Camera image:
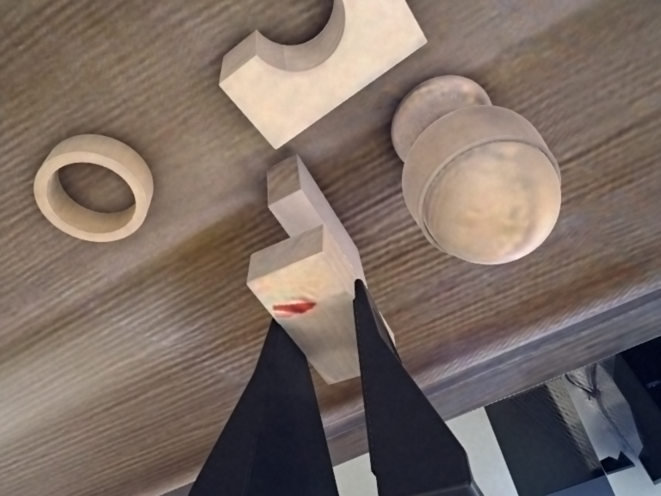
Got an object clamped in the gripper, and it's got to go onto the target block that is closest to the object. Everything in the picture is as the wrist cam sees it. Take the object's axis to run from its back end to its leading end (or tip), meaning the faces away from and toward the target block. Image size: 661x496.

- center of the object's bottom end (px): (326, 296)
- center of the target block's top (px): (321, 251)
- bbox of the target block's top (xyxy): [266, 189, 369, 304]
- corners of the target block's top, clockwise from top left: (266, 207), (302, 189), (369, 290), (337, 304)
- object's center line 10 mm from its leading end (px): (325, 316)
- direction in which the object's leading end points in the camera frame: [0.00, -0.64, 0.77]
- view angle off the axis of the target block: 39°
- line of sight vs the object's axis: 45°
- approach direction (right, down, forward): [-0.10, -0.61, 0.78]
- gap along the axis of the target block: 28.0 mm
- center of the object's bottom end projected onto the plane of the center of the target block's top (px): (319, 248)
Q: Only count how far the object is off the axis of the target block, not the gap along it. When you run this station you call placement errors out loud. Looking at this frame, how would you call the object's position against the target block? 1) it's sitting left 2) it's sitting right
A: 1
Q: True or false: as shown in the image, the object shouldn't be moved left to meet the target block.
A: True
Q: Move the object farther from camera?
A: Yes
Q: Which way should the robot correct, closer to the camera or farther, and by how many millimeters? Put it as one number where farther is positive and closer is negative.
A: +1.7 mm
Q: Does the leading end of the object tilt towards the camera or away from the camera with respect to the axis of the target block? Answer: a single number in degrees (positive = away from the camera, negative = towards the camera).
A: -1
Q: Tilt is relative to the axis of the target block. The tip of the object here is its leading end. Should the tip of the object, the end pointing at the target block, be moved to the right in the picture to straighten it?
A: No
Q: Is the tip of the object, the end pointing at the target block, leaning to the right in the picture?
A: Yes
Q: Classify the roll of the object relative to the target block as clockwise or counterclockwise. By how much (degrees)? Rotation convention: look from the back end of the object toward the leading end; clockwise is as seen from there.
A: 1° clockwise
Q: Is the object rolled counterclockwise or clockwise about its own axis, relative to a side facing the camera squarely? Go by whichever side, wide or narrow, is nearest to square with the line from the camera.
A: counterclockwise
